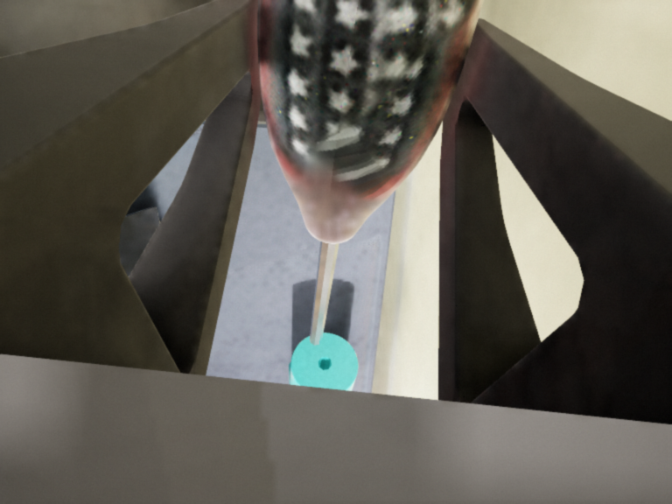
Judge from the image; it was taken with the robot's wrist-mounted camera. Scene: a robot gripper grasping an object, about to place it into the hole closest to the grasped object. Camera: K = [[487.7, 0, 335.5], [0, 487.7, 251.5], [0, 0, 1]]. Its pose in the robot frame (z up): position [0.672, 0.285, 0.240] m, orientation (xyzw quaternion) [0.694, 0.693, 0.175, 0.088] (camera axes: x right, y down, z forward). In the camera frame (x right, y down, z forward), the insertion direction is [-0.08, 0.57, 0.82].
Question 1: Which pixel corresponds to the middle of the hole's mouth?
(324, 363)

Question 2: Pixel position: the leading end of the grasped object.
(315, 340)

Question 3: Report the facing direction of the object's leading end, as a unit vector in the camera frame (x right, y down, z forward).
[-0.09, 0.51, 0.85]

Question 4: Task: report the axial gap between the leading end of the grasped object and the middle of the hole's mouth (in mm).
26.8

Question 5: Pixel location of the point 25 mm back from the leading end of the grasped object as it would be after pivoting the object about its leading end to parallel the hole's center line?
(319, 312)

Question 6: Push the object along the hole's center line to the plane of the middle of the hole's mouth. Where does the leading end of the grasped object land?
(312, 364)

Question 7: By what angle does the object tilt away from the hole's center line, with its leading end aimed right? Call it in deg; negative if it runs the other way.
-1

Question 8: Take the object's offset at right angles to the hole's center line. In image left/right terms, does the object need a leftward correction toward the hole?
No

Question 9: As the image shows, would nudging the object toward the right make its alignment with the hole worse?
No

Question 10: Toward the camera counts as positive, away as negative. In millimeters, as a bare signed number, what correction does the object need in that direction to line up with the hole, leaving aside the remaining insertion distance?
-1.7

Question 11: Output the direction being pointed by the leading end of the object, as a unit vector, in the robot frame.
[0.79, 0.00, -0.61]

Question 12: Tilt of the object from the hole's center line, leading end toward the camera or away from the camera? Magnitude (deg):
4 degrees away

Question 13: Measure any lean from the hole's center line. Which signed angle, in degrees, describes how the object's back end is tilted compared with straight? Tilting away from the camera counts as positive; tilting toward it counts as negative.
-4°

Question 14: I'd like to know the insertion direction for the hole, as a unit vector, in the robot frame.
[0.83, 0.00, -0.55]

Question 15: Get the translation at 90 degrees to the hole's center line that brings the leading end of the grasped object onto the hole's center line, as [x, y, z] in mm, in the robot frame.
[-0.3, 5.7, -0.4]

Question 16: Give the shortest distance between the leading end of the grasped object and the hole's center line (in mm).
5.7
